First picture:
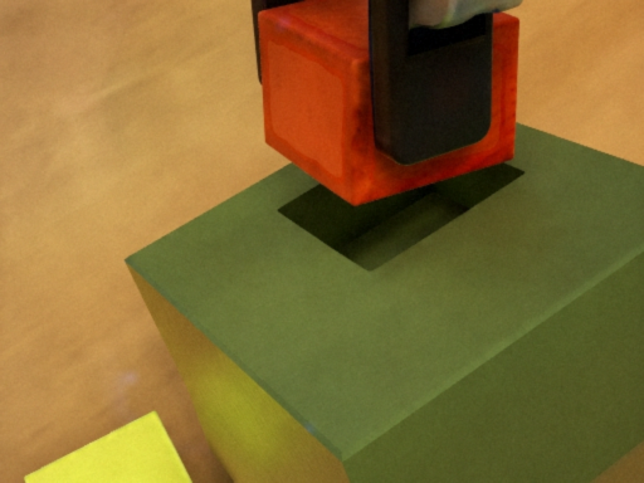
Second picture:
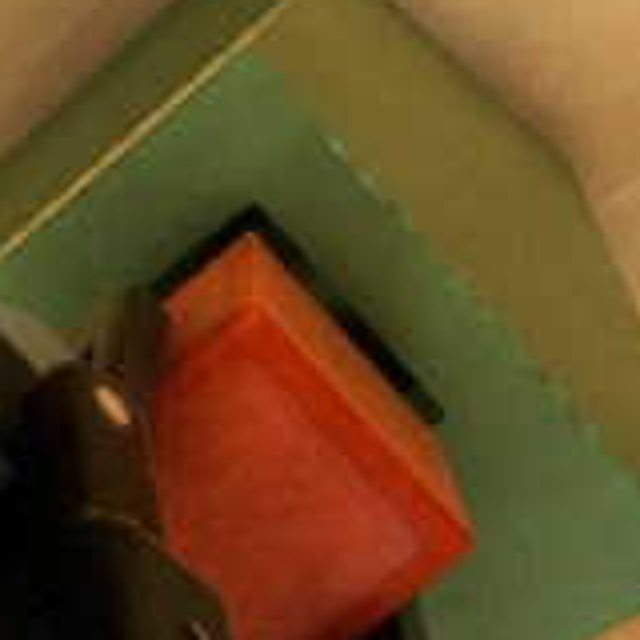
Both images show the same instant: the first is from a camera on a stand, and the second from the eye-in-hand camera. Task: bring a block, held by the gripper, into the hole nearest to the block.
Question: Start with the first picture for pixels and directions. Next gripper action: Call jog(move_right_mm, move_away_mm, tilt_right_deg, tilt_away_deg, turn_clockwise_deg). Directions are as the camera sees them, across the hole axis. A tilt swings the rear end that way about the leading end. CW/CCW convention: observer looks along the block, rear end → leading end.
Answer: jog(-0.5, 0.0, -15, -3, -1)

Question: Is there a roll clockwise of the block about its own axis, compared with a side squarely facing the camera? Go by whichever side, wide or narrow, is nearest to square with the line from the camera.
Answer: no
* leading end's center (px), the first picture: (384, 152)
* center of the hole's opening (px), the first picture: (394, 192)
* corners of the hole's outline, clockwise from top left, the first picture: (272, 211), (414, 127), (528, 172), (370, 272)
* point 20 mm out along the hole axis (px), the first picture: (368, 108)
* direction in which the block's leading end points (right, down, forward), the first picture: [0.04, 0.88, 0.47]
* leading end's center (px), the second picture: (233, 422)
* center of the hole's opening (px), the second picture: (245, 386)
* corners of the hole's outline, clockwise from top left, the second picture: (56, 358), (254, 198), (451, 417), (237, 558)
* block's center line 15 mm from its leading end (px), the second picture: (236, 473)
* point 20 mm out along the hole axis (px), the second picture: (211, 464)
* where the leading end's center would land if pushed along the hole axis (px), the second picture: (249, 386)
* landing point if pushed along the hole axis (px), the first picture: (397, 192)
